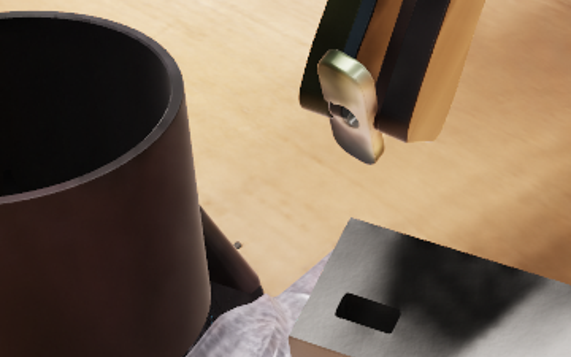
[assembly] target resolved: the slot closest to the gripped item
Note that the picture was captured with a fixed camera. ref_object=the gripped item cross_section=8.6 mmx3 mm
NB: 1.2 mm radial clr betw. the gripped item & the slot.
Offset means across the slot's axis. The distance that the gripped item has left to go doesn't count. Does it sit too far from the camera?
Yes.
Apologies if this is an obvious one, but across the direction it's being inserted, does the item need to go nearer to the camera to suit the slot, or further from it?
nearer
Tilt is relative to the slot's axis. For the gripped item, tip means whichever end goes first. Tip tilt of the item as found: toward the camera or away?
As found, the tip is tilted 11.1° away from the camera.
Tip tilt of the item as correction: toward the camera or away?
As correction, the tip should be tilted 11.1° toward the camera.
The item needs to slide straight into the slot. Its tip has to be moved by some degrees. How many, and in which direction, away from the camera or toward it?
11.1 degrees, toward the camera.
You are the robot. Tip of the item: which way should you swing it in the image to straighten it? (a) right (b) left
b
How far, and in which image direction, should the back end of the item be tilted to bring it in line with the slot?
3.9° to the right
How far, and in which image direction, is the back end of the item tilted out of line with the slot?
3.9° to the left
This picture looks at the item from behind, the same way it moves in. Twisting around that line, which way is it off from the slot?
Clockwise.
